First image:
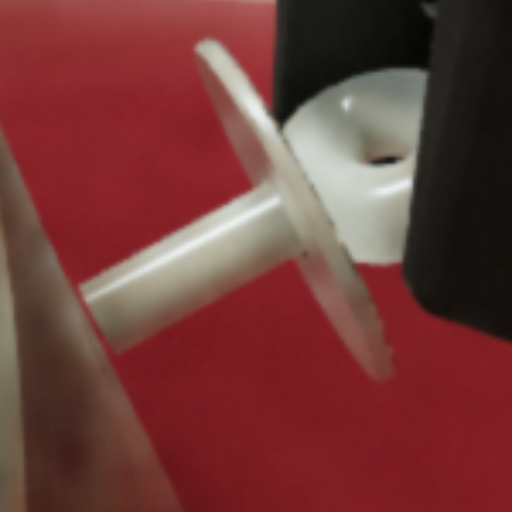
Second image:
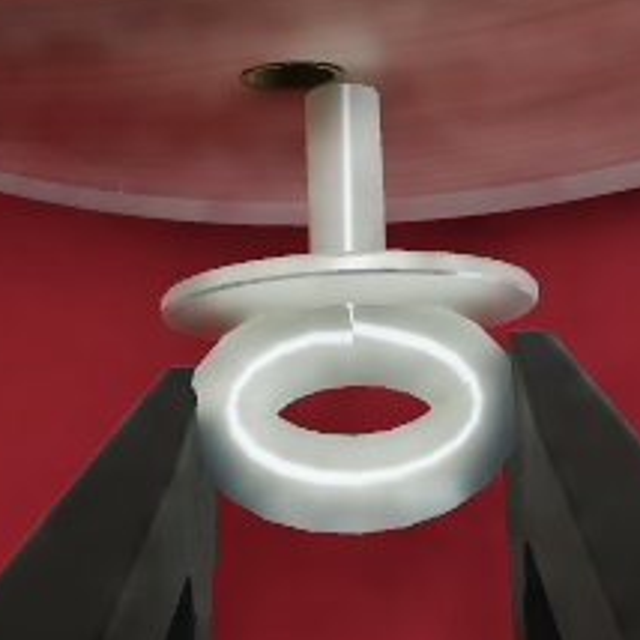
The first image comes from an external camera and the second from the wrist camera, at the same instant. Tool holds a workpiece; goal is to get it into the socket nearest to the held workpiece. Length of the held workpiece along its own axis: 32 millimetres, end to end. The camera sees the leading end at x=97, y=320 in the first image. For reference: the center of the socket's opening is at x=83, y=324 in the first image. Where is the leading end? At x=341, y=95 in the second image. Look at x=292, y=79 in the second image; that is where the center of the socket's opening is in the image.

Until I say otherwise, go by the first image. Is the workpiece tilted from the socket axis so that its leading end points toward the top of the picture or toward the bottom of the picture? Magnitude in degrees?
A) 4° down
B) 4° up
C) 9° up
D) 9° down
A
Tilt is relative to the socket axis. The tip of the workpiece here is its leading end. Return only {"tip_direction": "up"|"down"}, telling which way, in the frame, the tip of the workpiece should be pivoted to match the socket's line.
{"tip_direction": "up"}
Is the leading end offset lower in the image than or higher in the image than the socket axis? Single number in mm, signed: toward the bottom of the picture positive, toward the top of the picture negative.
0.2
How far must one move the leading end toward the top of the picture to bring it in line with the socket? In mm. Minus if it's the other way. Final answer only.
0.2
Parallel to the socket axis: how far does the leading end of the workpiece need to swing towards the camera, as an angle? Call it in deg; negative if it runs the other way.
3
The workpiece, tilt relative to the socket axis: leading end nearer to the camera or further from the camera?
further
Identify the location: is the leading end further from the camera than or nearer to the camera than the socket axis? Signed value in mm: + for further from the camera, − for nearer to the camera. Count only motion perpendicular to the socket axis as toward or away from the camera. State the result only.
4.2
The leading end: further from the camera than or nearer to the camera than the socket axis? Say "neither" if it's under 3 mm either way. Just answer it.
further
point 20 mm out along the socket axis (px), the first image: x=347, y=203
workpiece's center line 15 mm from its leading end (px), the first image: x=282, y=218
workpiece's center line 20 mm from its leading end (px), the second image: x=352, y=361
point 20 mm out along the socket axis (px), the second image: x=303, y=351
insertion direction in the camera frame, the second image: [-0.06, -0.95, 0.31]
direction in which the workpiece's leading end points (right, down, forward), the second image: [-0.05, -0.92, 0.40]
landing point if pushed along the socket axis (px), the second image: x=341, y=83
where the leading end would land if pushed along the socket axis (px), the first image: x=85, y=326
